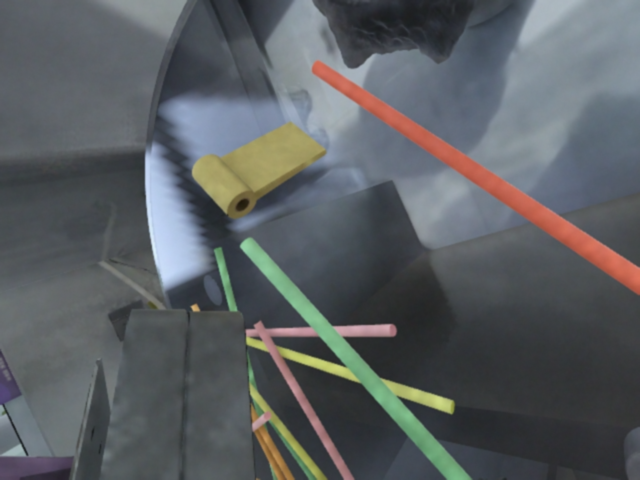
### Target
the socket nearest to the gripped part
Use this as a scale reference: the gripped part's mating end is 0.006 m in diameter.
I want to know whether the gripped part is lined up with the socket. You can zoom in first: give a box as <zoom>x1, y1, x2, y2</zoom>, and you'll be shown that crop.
<zoom>180, 170, 300, 290</zoom>
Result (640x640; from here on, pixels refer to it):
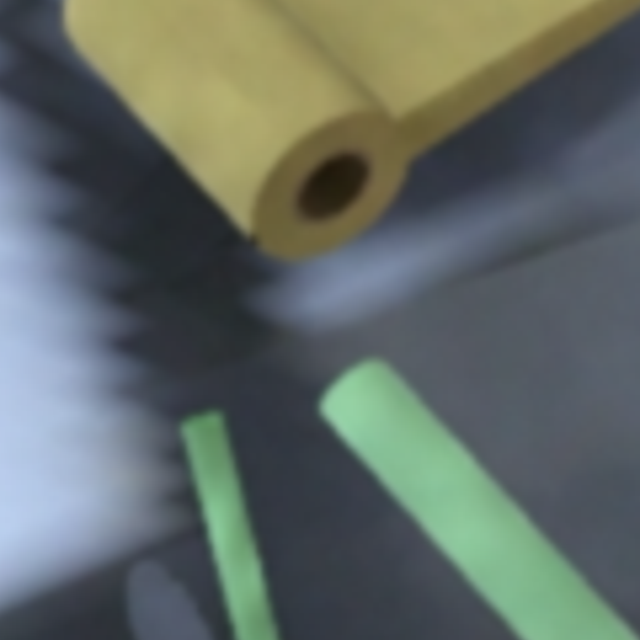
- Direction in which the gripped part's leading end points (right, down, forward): [-0.68, -0.70, 0.21]
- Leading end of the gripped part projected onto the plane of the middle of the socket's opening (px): (234, 256)
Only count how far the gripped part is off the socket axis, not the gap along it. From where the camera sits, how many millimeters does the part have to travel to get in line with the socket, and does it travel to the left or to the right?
9 mm, to the right
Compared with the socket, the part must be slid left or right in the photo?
Right
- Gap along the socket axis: 16 mm
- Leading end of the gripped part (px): (352, 387)
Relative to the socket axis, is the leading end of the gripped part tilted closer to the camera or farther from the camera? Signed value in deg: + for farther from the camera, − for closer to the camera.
-8
